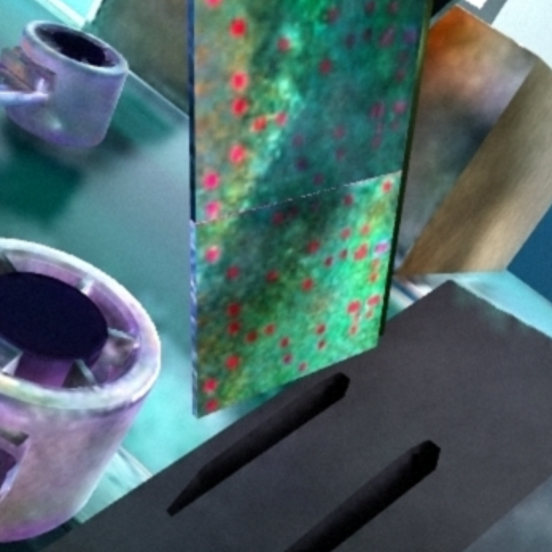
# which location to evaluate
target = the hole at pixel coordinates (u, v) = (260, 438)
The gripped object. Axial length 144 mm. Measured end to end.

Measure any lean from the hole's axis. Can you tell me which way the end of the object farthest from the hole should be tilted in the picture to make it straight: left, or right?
Left

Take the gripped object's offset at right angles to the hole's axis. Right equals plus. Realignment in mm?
-7.3 mm

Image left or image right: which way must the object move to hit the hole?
Image left

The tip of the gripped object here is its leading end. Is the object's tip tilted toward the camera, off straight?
Yes.

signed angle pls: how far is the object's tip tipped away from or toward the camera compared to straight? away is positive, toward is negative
-4°
